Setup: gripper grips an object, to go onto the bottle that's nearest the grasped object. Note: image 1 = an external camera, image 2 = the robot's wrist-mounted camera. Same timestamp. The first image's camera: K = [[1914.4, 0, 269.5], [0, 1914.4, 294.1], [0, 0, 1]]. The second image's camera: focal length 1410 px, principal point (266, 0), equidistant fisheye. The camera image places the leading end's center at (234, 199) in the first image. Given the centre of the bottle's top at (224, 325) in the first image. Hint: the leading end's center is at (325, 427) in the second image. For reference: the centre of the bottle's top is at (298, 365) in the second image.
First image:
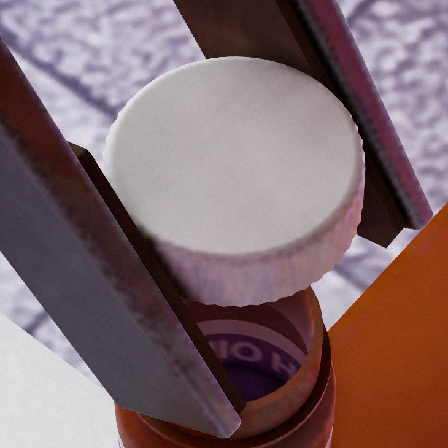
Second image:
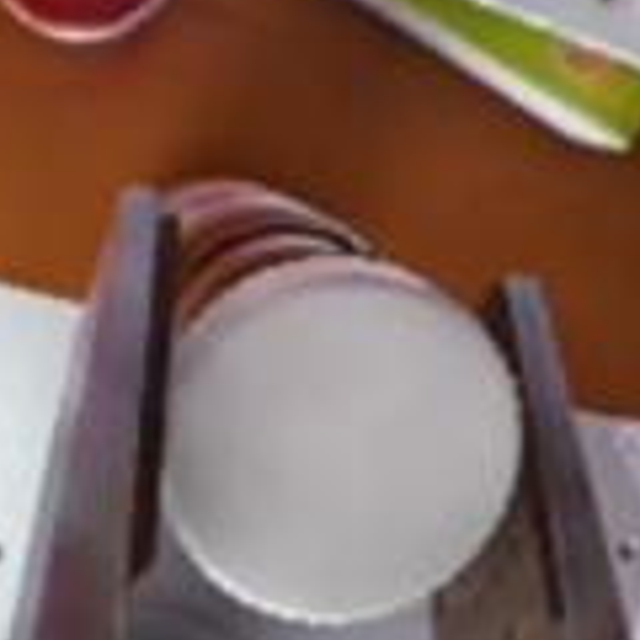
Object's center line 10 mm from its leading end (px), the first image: (233, 157)
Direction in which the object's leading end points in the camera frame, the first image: [0.00, 0.54, 0.84]
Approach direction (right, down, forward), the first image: [-0.02, 0.51, 0.86]
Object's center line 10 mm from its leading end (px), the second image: (346, 455)
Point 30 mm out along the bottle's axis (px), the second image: (358, 424)
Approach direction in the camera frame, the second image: [-0.19, 0.04, 0.98]
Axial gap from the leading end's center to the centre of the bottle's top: 30.5 mm
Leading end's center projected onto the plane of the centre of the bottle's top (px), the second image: (269, 366)
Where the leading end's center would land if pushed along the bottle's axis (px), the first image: (234, 307)

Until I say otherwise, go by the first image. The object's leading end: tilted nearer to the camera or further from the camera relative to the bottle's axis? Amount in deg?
2° nearer

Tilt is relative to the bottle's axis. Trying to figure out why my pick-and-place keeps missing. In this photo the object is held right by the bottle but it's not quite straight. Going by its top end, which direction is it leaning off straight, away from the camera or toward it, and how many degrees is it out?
Away from the camera, 2°

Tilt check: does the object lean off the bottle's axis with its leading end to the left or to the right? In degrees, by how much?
1° right

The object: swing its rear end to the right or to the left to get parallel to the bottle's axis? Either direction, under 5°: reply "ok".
ok

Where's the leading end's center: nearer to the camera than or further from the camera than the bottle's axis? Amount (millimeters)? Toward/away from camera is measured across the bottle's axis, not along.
3.4 mm further

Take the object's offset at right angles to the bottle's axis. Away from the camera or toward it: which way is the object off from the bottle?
away
